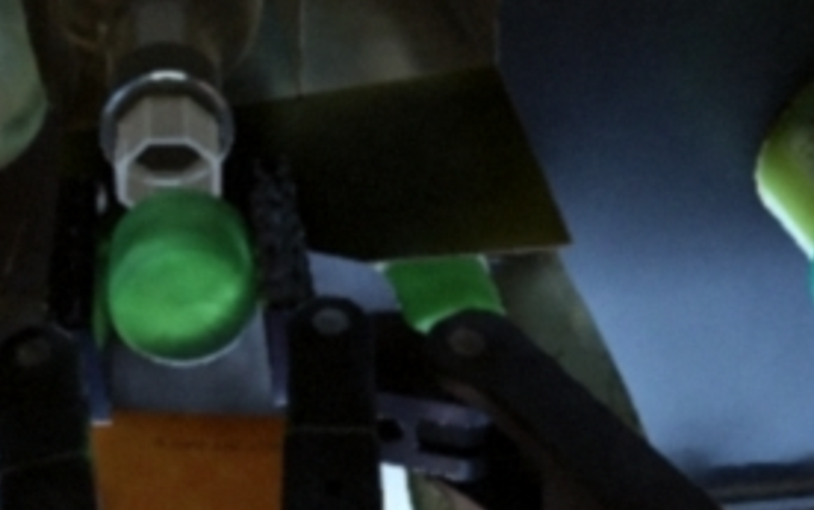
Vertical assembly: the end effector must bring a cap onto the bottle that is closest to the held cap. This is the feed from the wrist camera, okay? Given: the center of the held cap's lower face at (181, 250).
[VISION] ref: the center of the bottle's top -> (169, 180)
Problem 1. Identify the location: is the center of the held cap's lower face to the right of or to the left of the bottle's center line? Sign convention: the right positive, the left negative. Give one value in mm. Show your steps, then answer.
Leading end at (181, 250), bottle at (169, 180)
Gap along the axis ≈ 8.6 mm
Pushed straight on, it lands at (179, 218)
Its miss has a component of 8.3 px to the right
Scale that way ≈ 5.35 px/mm
Offset = 8.3 / 5.35 = 1.6 mm
Answer: 1.6
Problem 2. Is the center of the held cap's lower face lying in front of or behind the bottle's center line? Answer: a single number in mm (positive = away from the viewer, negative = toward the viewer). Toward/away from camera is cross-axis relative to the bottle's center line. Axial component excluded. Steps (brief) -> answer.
Leading end at (181, 250), bottle at (169, 180)
Gap along the axis ≈ 8.6 mm
Pushed straight on, it lands at (179, 218)
Its miss has a component of 38.6 px away from the viewer
Scale that way ≈ 4.21 px/mm
Offset = 38.6 / 4.21 = 9.2 mm
Answer: 9.2
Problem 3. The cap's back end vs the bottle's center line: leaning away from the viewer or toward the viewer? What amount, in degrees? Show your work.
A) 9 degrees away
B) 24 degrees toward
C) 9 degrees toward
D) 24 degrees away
If it were straight, the cap would be seen about 42° from end-on
It's seen about 33° from end-on
Its back end leans 42 - 33 = 9° toward the viewer, so its leading end points away from the viewer
Answer: C
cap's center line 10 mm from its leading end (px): (183, 282)
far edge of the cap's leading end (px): (184, 309)
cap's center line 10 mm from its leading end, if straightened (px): (183, 289)
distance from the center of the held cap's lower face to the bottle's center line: 9.3 mm
